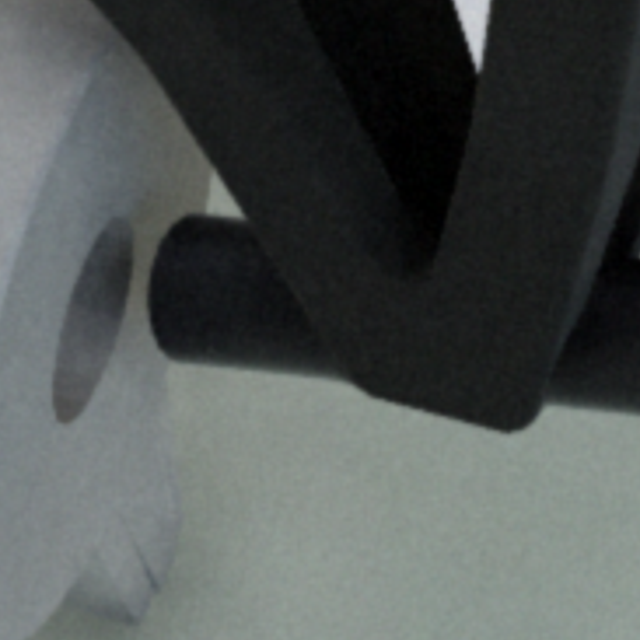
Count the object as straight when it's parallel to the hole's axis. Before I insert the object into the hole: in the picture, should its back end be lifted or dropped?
Dropped

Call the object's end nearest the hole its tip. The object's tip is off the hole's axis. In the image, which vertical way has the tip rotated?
Down

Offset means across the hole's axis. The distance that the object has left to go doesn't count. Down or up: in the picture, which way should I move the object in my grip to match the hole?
down

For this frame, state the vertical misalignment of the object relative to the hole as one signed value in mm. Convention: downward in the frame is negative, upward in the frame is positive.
+4.2 mm

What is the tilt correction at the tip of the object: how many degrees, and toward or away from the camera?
19.5° toward the camera
